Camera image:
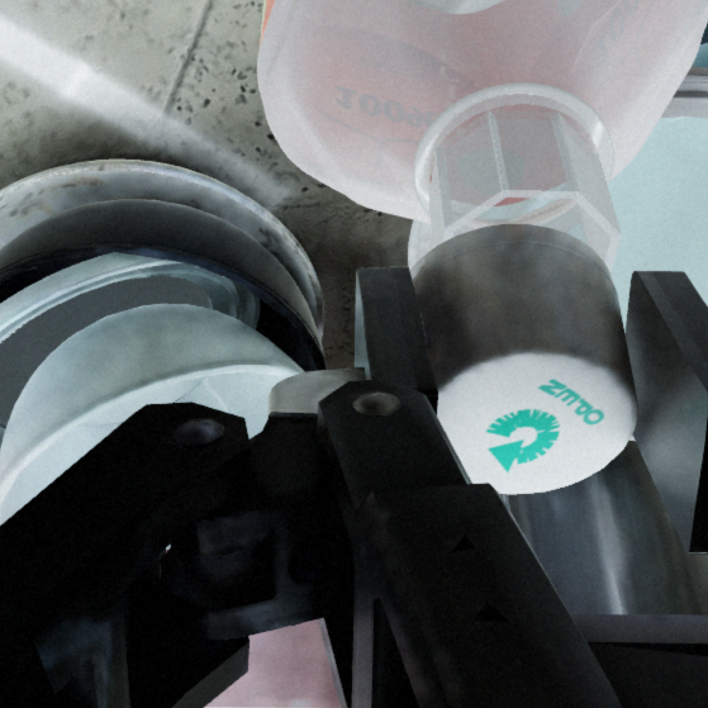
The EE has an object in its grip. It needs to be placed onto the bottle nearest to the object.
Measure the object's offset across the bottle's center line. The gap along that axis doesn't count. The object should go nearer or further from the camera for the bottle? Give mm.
Nearer, 3.6 mm.
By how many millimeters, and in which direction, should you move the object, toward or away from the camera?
3.6 mm toward the camera
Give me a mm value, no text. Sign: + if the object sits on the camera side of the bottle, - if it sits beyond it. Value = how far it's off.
-3.6
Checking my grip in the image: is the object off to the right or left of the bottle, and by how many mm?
Left, 4.7 mm
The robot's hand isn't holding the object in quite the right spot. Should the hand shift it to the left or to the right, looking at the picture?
It should shift it to the right.
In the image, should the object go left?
No
